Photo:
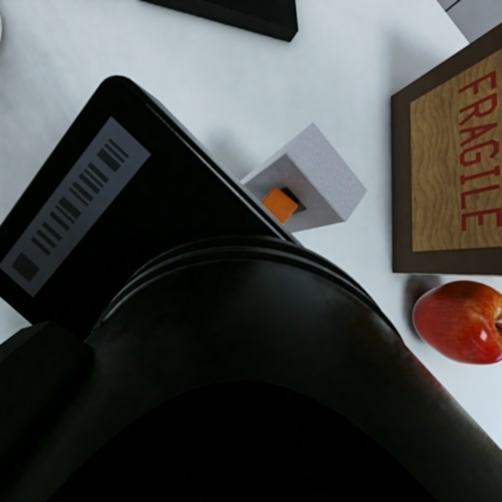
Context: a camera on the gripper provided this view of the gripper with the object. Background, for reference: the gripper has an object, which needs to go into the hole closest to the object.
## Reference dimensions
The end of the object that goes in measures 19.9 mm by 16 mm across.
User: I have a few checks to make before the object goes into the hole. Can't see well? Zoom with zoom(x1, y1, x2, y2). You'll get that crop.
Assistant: zoom(220, 140, 320, 240)
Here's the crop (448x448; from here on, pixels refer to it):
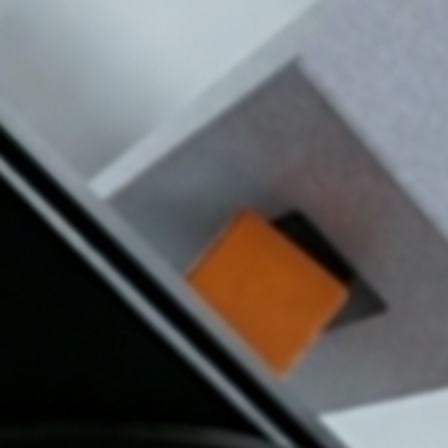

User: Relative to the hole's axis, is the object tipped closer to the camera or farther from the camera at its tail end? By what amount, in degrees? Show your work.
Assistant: If it were straight, the object would be seen about 60° from end-on
It's seen about 62° from end-on
Its tail end leans 62 - 60 = 2° farther from the camera, so its leading end points closer to the camera
So: farther, 2°

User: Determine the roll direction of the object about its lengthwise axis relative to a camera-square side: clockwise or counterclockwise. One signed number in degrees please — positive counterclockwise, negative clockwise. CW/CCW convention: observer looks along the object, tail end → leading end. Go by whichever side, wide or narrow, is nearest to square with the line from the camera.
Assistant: 1

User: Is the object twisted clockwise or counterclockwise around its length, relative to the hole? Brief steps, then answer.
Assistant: Across its leading end, its midline runs from (225, 236) to (325, 318)
Matched to the hole, that would run from (231, 230) to (317, 323)
So it's rolled about 15° counterclockwise
So: counterclockwise
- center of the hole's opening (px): (299, 278)
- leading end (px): (275, 277)
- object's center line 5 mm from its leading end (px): (252, 306)
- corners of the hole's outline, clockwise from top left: (215, 250), (298, 206), (391, 310), (299, 340)
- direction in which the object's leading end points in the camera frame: [0.60, -0.75, 0.28]
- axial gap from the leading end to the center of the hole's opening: 2.3 mm
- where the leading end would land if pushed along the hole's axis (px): (285, 264)
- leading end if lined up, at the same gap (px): (289, 291)
